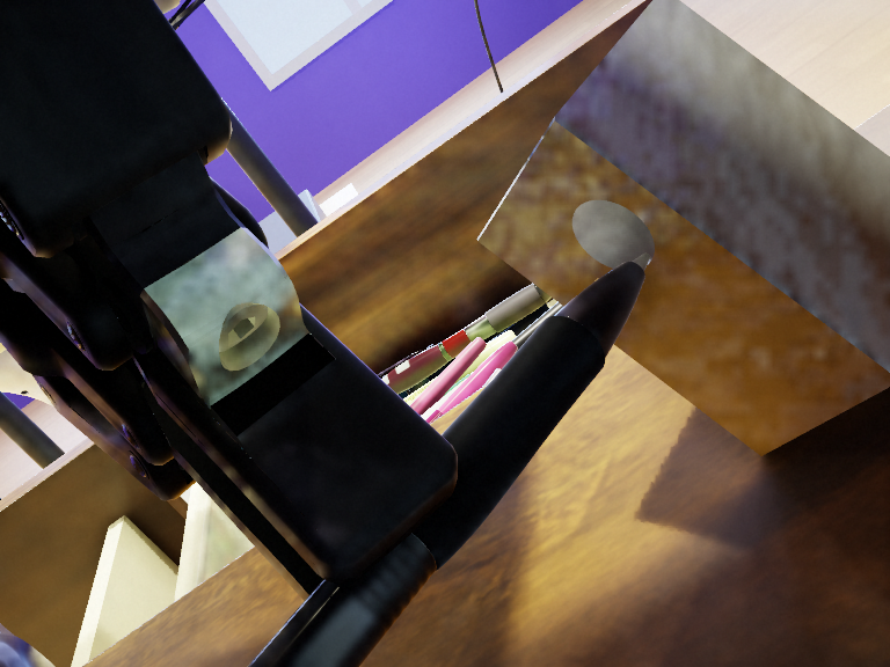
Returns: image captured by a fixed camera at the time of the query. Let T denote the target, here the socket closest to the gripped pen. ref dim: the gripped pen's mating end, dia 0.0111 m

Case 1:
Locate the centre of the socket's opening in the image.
x=612, y=236

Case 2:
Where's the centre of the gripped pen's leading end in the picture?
x=647, y=254

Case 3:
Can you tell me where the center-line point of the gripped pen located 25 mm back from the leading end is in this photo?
x=560, y=359

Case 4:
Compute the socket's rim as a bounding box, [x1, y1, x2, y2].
[572, 200, 654, 270]

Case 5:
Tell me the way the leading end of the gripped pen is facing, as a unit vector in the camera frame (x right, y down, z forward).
[0.60, -0.64, 0.48]

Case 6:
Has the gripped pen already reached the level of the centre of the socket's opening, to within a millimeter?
Yes

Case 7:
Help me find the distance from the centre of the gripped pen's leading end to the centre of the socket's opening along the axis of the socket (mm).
0.6

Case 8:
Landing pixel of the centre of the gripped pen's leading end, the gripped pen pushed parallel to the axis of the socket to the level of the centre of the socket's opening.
x=649, y=252

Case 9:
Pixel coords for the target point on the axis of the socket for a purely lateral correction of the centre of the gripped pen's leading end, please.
x=610, y=238

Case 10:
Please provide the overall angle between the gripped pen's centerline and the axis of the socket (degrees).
5

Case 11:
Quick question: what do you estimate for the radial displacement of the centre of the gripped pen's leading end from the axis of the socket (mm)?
6.4
